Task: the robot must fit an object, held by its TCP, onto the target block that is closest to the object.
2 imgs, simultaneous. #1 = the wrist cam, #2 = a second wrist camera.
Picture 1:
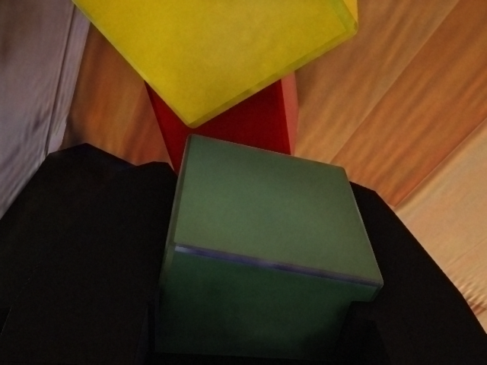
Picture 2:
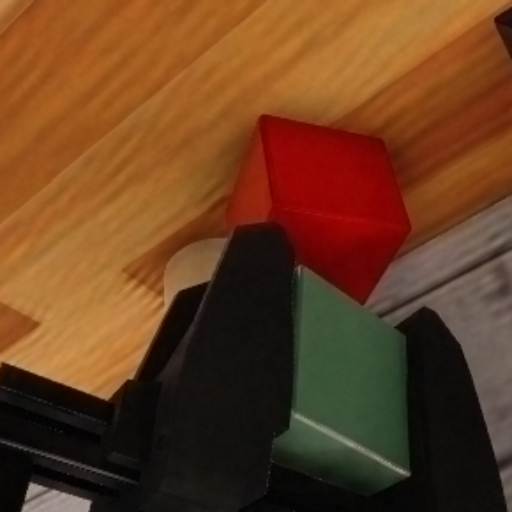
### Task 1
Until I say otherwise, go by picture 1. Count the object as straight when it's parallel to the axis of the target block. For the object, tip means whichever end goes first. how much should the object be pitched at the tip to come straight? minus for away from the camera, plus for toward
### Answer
+7.2°
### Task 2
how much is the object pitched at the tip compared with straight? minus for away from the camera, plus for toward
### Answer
-7.2°
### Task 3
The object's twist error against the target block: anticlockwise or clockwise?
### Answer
The twist error is clockwise.
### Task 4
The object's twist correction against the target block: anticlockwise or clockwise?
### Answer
The twist correction is anticlockwise.
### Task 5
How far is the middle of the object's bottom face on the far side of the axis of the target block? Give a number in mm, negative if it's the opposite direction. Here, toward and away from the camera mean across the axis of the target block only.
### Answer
0.5
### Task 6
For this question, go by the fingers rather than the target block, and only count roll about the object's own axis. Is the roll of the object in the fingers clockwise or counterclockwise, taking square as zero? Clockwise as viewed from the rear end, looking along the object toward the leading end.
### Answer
clockwise
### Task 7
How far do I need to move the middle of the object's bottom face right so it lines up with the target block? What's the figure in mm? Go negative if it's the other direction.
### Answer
-9.7
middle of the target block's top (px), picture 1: (221, 130)
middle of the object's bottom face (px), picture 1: (247, 211)
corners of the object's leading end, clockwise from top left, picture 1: (188, 131), (346, 166), (295, 274), (161, 250)
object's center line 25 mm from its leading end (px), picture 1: (250, 315)
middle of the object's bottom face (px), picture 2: (303, 338)
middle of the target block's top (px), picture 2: (320, 269)
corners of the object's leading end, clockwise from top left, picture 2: (193, 335), (301, 261), (416, 340), (304, 397)
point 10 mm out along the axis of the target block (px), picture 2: (328, 305)
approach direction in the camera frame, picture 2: [-0.11, -0.82, 0.57]
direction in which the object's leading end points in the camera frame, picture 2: [0.07, -0.83, 0.56]
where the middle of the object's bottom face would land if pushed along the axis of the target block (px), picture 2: (287, 250)
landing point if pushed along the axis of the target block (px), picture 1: (261, 143)
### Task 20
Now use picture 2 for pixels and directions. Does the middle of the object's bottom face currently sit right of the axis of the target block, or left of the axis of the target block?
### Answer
left
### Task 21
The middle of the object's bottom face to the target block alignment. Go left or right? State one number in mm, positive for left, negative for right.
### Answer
-5.9
